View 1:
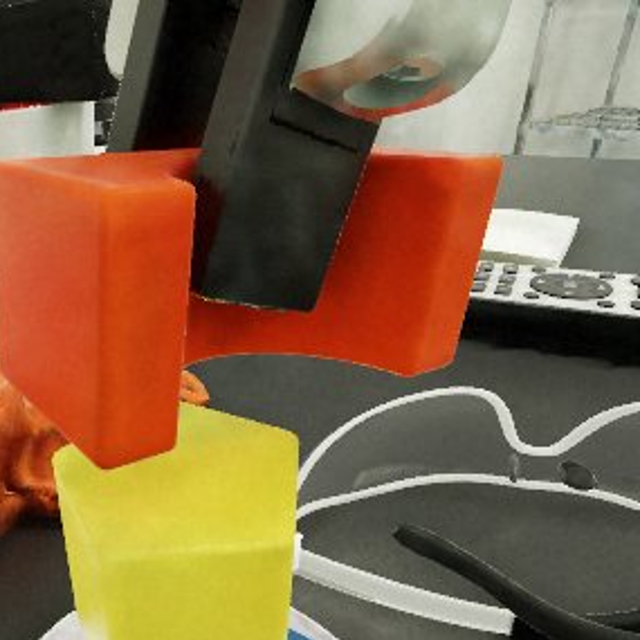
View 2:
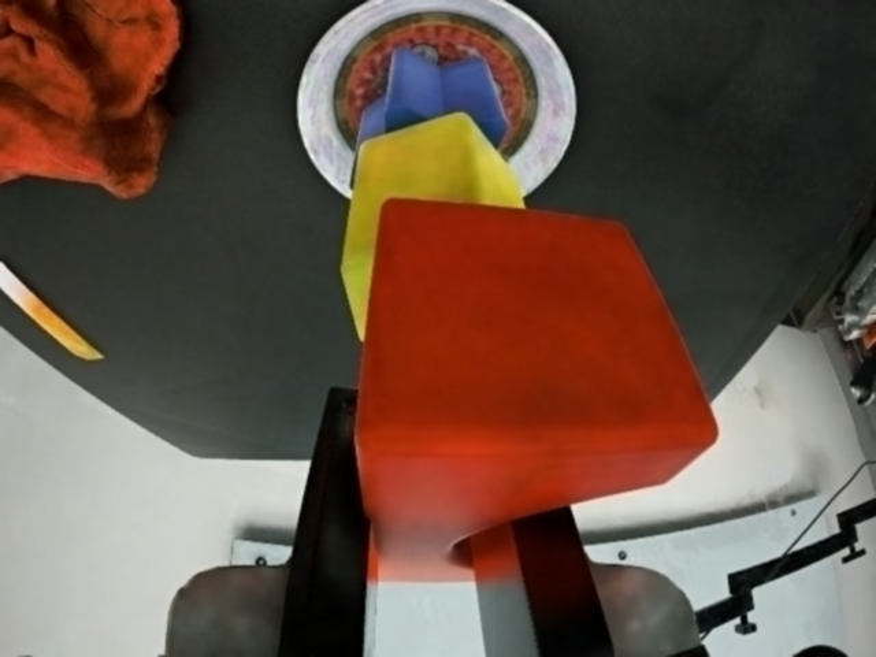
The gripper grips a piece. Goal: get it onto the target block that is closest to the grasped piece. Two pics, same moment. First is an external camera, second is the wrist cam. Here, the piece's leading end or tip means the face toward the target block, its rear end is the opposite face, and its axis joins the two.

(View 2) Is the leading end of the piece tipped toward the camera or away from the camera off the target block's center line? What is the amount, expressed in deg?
away, 8°

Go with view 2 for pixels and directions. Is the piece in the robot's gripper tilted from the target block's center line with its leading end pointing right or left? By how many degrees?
left, 1°

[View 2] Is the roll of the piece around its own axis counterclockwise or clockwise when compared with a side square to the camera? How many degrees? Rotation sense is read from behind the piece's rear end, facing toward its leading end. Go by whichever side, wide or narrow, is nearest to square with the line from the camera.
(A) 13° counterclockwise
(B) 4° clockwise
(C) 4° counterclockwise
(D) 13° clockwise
D

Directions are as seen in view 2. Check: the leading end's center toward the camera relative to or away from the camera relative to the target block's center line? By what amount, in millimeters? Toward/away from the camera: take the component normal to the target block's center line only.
toward, 6.5 mm

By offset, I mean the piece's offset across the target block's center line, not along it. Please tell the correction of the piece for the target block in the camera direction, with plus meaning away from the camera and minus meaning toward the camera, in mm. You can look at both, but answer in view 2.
+6.5 mm

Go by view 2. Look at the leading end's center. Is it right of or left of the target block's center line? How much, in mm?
right, 4.3 mm

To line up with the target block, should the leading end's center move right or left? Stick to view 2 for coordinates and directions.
left
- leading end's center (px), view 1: x=228, y=371
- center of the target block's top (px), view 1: x=179, y=467
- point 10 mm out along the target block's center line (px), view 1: x=176, y=414
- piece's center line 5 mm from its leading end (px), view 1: x=231, y=339
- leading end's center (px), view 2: x=469, y=364
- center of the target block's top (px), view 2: x=442, y=308
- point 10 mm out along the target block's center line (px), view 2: x=443, y=353
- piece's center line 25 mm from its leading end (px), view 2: x=481, y=516
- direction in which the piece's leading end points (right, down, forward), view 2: [-0.02, -0.75, 0.66]
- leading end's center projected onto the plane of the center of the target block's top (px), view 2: x=464, y=286
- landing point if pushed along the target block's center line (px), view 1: x=228, y=460
